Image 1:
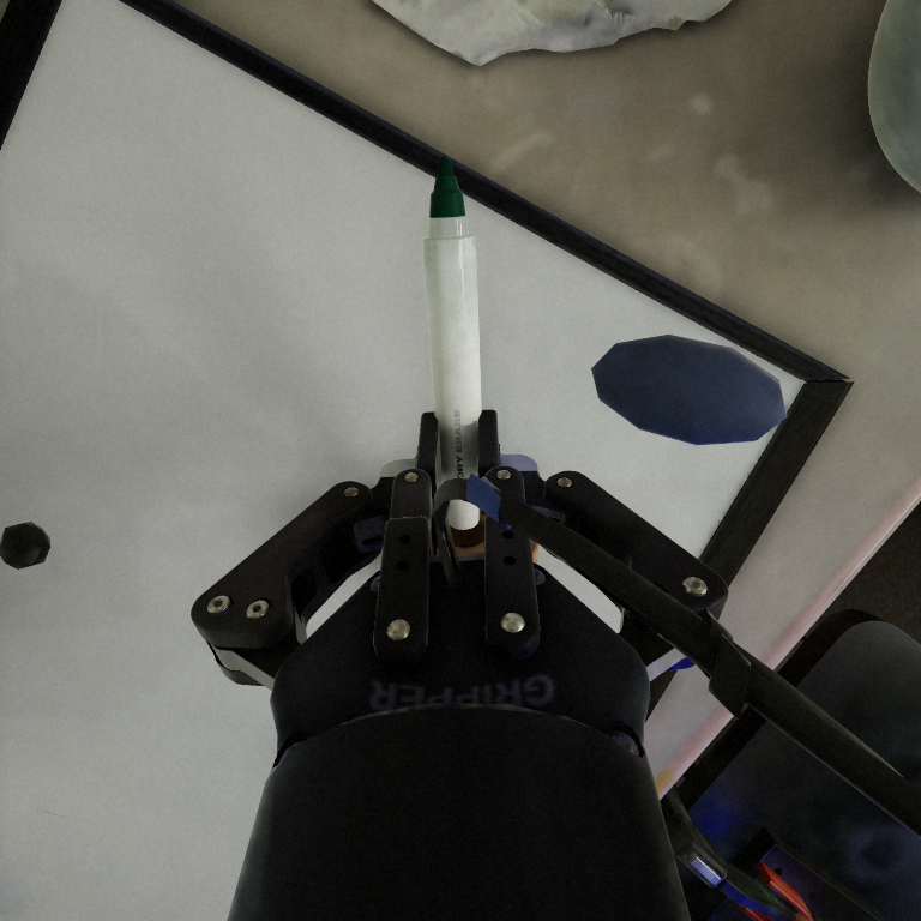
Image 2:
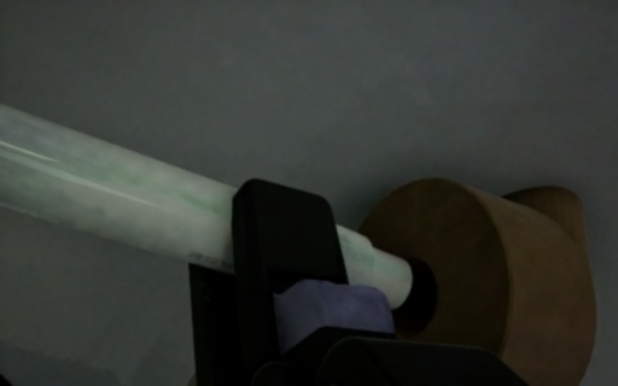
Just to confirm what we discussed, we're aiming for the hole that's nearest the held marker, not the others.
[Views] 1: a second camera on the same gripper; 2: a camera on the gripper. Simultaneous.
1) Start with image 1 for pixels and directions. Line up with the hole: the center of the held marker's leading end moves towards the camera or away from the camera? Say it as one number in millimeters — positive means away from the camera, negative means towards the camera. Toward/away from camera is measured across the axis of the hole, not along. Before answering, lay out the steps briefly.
Image 1: leading end at (463, 521), hole at (465, 531)
Image 2: leading end at (396, 284), hole at (407, 296)
Let g be the gap along the axis, d the offset away from image 1's camera, and s the offset to the right in image 1
s ≈ -0.5 mm
In image 1 it looks 3.9 mm out along the axis: 0.74 g + 0.67 d = 3.9
In image 2 it looks -2.5 mm across the axis (down is positive): -0.81 d - 0.58 s = -2.5
Solving: g = 2.2 mm, d = 3.4 mm
So: -3.4

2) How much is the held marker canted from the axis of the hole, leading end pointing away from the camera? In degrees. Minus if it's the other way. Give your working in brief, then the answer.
If it were straight, the held marker would be seen about 49° from end-on
It's seen about 55° from end-on
Its back end leans 55 - 49 = 6° away from the camera, so its leading end points towards the camera
So: -6
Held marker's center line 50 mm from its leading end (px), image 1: (458, 413)
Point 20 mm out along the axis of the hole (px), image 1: (463, 493)
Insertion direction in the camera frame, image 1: [0.05, 0.82, 0.56]
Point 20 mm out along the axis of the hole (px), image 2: (343, 284)
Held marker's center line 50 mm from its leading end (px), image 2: (216, 225)
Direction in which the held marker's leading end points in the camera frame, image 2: [0.84, 0.32, 0.44]
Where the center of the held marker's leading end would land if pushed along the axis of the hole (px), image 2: (403, 285)
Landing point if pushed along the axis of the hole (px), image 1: (463, 525)
